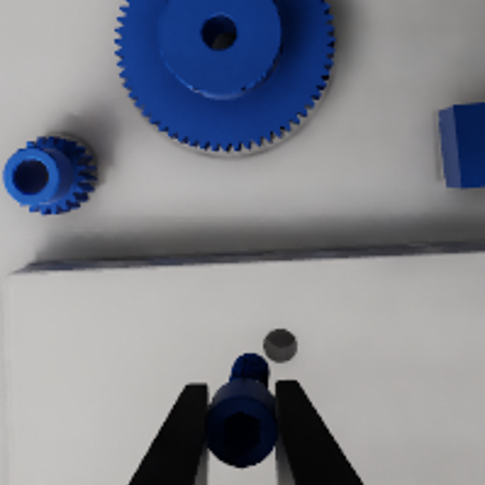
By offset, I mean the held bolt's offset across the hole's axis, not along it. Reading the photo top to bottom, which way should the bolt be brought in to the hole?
Toward the bottom

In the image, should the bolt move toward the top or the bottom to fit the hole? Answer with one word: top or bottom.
bottom

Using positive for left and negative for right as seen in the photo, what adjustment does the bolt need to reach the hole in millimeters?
-6 mm

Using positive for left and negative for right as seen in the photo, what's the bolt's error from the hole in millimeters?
+6 mm

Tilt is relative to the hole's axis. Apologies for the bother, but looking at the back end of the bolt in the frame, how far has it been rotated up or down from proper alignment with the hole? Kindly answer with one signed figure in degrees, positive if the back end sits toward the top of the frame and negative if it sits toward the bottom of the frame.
-4°
